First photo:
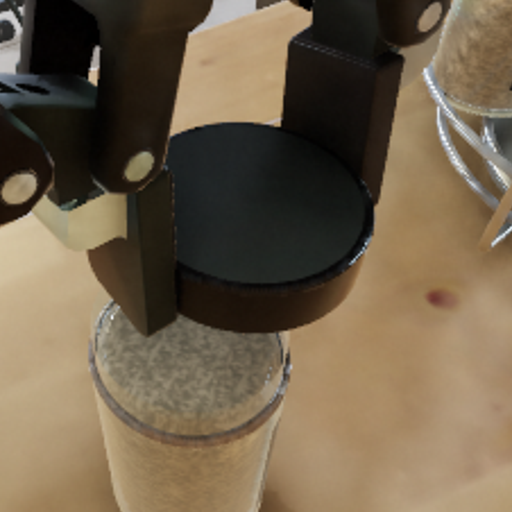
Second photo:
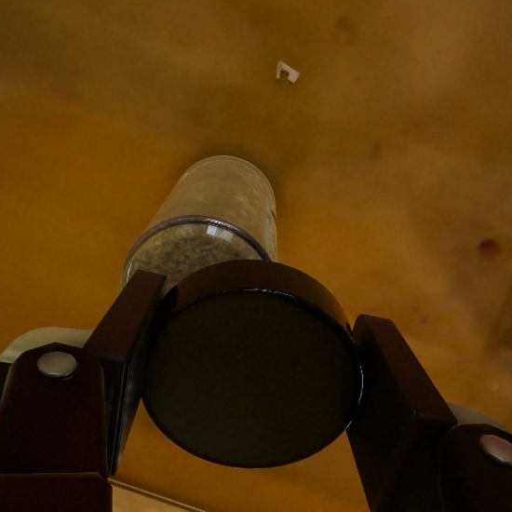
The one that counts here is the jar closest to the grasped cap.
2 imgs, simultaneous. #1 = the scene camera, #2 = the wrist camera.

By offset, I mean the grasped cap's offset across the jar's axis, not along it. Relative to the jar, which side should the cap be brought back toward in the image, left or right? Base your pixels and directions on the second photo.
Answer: Left
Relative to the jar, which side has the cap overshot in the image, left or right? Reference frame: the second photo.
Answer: Right
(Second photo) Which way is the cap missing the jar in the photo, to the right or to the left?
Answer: It's missing it to the right.
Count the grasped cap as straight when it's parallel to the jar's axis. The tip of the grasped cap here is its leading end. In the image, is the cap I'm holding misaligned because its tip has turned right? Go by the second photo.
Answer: No
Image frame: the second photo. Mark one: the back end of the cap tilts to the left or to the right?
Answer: right
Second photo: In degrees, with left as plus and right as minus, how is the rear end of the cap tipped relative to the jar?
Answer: -2.7°
